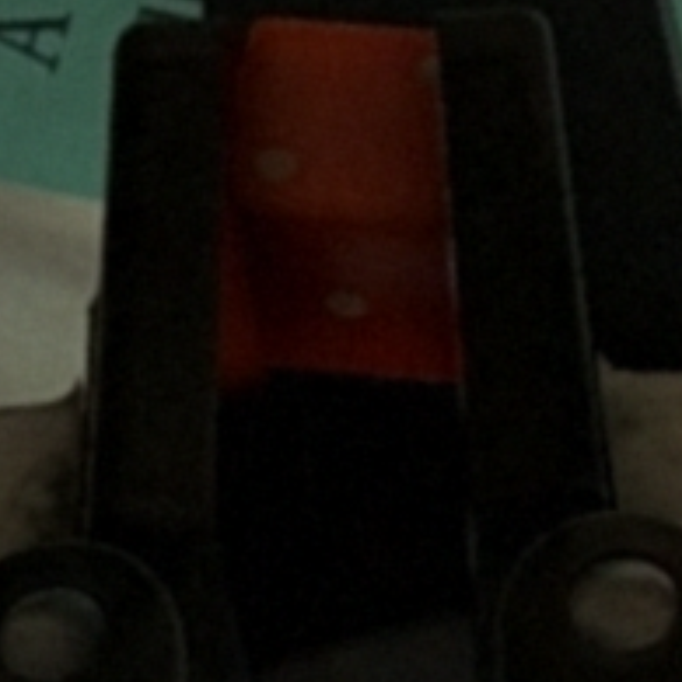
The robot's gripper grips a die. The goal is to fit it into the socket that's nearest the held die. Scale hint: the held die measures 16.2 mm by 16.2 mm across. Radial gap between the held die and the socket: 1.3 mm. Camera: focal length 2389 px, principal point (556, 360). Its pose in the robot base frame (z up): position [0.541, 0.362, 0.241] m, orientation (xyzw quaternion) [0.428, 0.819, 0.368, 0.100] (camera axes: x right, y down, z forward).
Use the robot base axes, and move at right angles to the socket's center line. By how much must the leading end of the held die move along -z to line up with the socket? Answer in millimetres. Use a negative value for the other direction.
0
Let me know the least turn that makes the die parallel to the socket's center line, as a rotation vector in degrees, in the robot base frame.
[8, -6, 13]
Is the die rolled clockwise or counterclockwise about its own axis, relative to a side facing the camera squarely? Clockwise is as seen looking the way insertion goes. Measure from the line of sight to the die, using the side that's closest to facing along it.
clockwise
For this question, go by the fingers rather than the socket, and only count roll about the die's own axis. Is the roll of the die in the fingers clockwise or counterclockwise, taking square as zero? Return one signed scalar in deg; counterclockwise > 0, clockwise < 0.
-11
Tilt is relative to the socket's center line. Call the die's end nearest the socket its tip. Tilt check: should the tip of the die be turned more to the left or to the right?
right
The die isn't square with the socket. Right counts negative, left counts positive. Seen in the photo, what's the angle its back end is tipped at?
-11°
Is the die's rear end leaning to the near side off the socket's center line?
yes
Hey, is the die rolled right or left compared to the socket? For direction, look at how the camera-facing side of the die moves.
left
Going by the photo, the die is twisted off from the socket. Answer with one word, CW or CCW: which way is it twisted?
CW
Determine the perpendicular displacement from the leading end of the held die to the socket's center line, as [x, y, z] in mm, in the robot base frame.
[-0.3, 0.2, 0.1]
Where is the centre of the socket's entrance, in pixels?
(430, 385)
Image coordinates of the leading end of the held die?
(378, 282)
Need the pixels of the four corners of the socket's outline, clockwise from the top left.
(295, 327), (547, 256), (579, 449), (306, 524)
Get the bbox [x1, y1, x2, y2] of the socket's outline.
[295, 256, 579, 524]
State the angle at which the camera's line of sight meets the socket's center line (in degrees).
46°
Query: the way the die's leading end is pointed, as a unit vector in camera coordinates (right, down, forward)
[0.01, 0.58, 0.81]
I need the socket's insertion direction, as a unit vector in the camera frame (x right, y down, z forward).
[0.27, 0.66, 0.70]
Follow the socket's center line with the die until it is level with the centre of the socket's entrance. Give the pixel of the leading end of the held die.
(426, 386)
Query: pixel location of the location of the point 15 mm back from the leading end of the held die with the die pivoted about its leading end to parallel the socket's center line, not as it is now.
(299, 112)
